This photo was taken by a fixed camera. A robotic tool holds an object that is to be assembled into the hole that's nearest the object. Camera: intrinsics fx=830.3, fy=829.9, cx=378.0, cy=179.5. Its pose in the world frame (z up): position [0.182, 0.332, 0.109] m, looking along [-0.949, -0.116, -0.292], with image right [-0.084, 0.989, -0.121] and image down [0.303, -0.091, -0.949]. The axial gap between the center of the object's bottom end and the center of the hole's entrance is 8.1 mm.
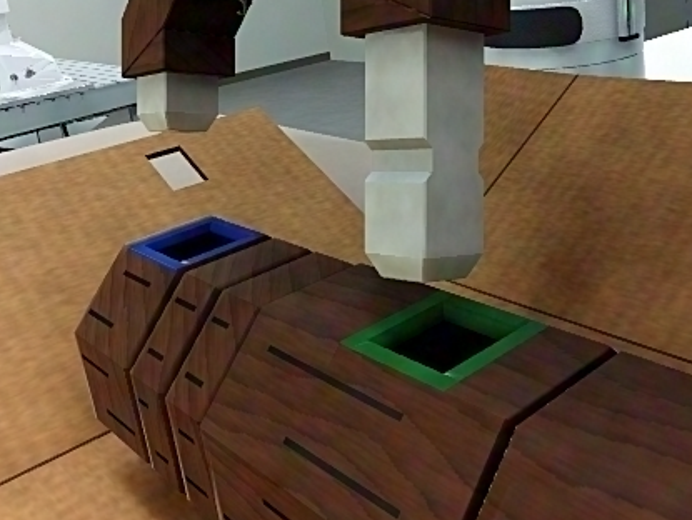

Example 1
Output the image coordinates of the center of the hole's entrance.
[442, 334]
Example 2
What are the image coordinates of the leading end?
[423, 277]
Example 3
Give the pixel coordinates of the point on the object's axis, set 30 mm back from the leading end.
[424, 62]
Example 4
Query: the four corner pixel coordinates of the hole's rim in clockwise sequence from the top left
[372, 339], [442, 302], [514, 328], [442, 371]
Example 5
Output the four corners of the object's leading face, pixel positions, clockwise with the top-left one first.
[373, 277], [423, 271], [475, 278], [424, 284]
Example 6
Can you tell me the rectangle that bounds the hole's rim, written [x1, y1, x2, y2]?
[372, 302, 514, 371]
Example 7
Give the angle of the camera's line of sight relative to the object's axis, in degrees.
83°
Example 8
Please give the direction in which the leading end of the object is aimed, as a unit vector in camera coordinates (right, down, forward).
[0.00, 1.00, 0.01]
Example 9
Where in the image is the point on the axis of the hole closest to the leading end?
[437, 281]
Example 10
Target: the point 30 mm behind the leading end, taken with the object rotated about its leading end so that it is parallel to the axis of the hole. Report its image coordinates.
[399, 65]
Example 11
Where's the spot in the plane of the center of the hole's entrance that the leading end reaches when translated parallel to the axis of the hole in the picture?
[429, 329]
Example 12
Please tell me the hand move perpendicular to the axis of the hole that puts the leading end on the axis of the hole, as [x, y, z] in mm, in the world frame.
[1.6, 1.9, 0.0]
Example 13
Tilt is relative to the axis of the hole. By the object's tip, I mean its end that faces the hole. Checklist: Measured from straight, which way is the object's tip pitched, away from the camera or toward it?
The tip is pitched 17° toward the camera.
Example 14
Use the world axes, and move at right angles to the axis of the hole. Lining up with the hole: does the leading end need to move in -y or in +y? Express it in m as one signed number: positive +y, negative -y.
0.0019
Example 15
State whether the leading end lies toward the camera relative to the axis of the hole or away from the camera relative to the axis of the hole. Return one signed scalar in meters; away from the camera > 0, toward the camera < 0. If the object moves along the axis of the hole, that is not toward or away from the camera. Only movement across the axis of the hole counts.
0.0017
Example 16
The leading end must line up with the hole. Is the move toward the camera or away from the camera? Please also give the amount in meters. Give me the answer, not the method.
Toward, 0.0017 m
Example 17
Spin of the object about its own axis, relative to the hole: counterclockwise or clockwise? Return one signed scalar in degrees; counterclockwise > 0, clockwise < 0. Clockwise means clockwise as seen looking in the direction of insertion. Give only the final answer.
2
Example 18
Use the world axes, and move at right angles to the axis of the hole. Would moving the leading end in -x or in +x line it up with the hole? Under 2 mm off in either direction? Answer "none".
none
